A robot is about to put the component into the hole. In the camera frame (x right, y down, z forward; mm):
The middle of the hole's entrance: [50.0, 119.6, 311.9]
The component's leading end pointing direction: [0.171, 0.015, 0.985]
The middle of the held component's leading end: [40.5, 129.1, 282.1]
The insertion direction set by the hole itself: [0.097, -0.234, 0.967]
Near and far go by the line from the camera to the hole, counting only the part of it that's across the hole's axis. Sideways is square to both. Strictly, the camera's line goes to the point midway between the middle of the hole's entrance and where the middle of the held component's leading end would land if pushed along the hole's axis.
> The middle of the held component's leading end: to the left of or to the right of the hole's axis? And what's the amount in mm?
left, 6.6 mm
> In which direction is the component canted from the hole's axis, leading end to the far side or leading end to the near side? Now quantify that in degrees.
far side, 14.7 deg
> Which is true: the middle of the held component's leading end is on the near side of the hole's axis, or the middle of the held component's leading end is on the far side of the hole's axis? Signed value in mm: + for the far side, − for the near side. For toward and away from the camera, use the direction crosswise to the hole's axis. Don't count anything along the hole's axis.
1.5
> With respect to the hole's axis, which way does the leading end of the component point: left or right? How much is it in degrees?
right, 3.0 deg
